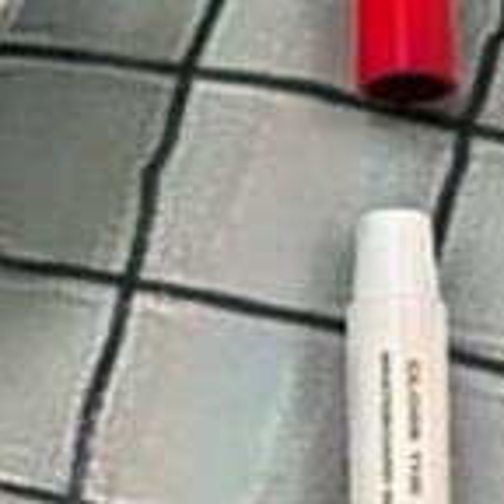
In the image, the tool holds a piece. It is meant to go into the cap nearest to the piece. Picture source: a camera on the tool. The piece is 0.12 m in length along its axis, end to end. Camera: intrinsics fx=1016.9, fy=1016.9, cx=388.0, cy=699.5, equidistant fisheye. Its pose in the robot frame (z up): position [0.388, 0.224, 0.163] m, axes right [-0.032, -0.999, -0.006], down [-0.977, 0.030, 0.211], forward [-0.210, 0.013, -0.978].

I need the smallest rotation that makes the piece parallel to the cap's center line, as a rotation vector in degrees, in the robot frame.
[0, -3, 1]
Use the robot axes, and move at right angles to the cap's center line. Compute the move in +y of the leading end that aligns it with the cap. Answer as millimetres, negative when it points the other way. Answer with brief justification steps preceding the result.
Move right ≈ 2.7 mm, along [0.00, -1.00, 0.02]
Move away from the camera ≈ 0.0 mm, along [0.00, -0.02, -1.00]
y: 2.7 × -1.0 + 0.0 × -0.02 = -2.7 mm
=> -2.7
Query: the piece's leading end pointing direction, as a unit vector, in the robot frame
[1.00, -0.01, -0.04]
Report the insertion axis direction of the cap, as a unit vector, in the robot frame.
[1.00, 0.00, 0.00]
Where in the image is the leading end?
[394, 218]
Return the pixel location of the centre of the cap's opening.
[407, 89]
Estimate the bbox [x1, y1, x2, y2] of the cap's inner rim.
[364, 73, 450, 103]
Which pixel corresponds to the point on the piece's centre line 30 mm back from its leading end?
[398, 409]
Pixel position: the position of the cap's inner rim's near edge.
[407, 72]
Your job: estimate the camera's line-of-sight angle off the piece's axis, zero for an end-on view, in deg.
73 degrees
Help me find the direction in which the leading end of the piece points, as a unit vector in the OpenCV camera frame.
[-0.02, -0.99, -0.17]
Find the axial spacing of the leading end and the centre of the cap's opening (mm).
21.9 mm
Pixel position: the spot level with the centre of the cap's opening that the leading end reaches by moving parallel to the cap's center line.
[389, 89]
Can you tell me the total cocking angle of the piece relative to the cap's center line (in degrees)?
3 degrees
